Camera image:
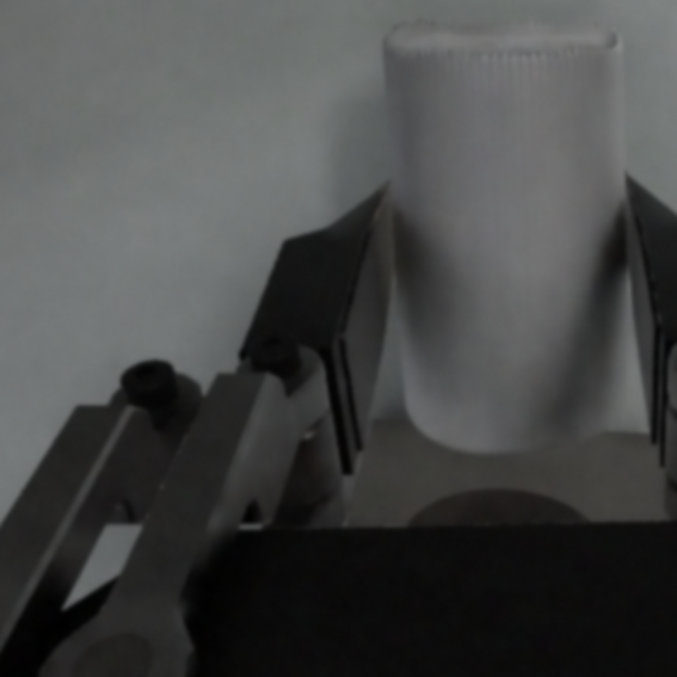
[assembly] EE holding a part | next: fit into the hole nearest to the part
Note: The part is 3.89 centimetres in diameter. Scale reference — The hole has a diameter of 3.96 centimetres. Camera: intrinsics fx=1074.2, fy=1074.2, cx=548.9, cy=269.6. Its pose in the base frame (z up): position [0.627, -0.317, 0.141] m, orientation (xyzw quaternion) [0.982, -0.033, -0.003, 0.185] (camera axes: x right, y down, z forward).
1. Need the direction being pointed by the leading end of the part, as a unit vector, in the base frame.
[-0.04, -1.00, 0.02]
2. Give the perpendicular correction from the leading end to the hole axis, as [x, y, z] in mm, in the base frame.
[-0.3, 0.0, -2.0]
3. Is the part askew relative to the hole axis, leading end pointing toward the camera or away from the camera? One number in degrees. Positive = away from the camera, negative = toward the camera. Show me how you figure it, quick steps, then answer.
If it were straight, the part would be seen about 61° from end-on
It's seen about 63° from end-on
Its rear end leans 63 - 61 = 2° away from the camera, so its leading end points toward the camera
=> -2
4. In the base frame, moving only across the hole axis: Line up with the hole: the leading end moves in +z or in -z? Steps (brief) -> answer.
Move right ≈ -0.4 mm, along [0.99, -0.14, 0.01]
Move away from the camera ≈ 2.0 mm, along [0.01, 0.00, -1.00]
z: -0.4 × 0.01 + 2.0 × -1.0 = -2.0 mm
=> -z
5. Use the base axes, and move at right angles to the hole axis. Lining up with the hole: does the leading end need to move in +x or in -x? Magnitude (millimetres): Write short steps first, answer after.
Move right ≈ -0.4 mm, along [0.99, -0.14, 0.01]
Move away from the camera ≈ 2.0 mm, along [0.01, 0.00, -1.00]
x: -0.4 × 0.99 + 2.0 × 0.01 = -0.4 mm
=> 0.4 mm -x
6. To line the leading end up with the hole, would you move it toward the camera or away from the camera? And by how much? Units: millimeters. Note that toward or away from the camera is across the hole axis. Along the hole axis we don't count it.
2.0 mm away
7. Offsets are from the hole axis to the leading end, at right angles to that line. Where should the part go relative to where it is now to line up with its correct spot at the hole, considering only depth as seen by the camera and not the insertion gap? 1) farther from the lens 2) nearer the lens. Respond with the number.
1
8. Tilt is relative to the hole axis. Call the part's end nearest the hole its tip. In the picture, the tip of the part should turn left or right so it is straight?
left
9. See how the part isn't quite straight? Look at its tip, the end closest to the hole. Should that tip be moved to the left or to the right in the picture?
Left
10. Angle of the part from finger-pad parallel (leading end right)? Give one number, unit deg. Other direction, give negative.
0
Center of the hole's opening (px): (503, 548)
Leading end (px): (516, 405)
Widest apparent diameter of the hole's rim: 211 px
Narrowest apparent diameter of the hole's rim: 131 px
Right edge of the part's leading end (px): (626, 403)
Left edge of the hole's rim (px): (396, 541)
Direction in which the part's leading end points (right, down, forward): [0.03, 0.94, 0.34]
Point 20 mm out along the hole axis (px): (510, 454)
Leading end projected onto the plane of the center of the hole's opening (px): (505, 555)
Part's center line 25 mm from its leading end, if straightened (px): (526, 270)
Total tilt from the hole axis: 6°
